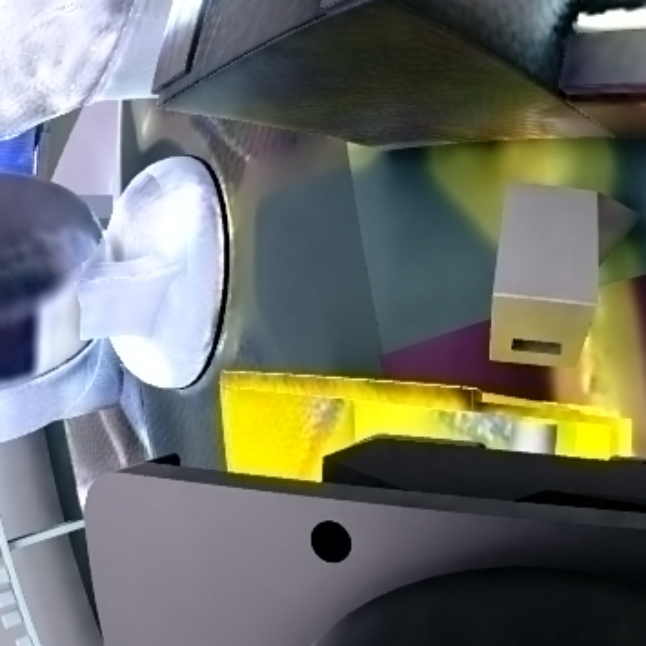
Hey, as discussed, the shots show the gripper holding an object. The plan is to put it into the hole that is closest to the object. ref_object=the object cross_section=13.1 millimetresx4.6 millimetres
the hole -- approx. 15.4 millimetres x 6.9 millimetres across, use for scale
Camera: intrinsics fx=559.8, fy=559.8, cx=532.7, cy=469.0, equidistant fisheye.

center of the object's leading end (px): (534, 425)
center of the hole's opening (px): (537, 346)
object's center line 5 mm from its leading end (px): (533, 442)
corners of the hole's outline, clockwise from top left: (512, 338), (565, 343), (562, 355), (511, 350)
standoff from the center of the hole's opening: 23 mm
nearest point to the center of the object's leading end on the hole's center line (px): (533, 419)
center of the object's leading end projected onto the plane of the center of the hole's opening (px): (539, 353)
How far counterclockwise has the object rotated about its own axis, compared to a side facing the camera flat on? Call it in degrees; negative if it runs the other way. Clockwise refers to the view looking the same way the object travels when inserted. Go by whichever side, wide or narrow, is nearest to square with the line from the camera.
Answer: 1
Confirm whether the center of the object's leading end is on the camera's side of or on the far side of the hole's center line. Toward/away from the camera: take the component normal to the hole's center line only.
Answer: far side
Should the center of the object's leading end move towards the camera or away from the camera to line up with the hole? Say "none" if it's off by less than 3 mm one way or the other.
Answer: towards
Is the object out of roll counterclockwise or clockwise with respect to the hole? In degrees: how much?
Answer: counterclockwise, 5°
